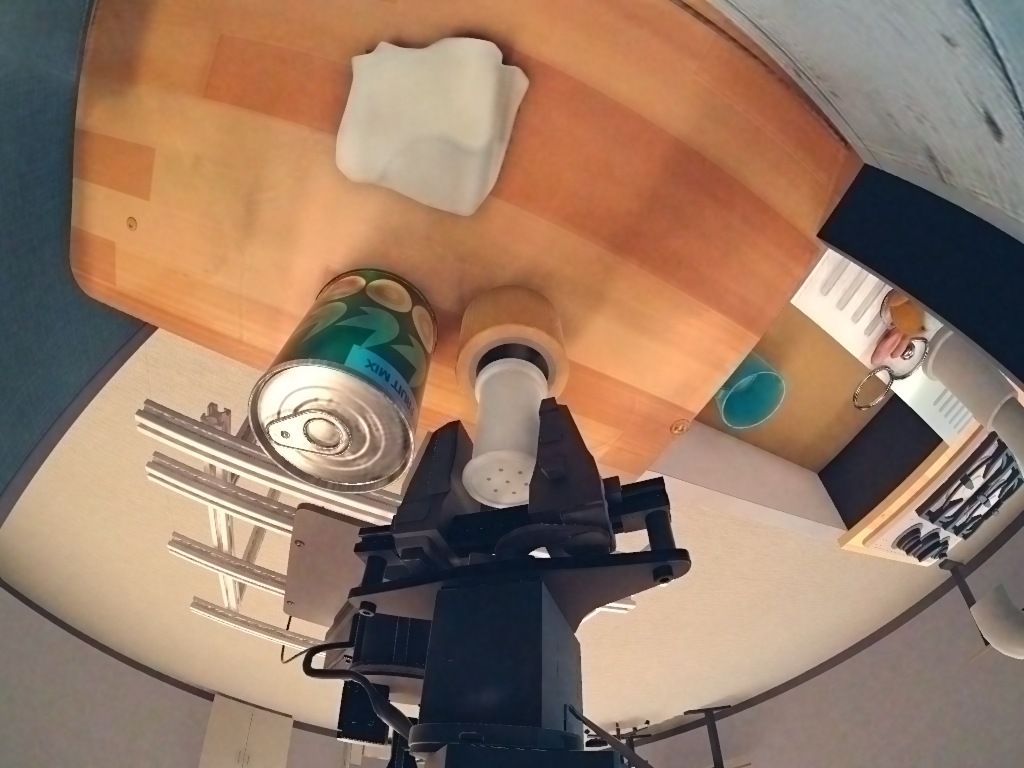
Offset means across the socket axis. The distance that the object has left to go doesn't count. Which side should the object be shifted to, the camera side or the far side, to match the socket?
The camera side, 2.3 mm.

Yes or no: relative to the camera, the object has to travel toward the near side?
Yes

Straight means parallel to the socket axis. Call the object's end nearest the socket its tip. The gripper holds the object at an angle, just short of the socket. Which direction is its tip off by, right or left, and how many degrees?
Right, 2.4 degrees
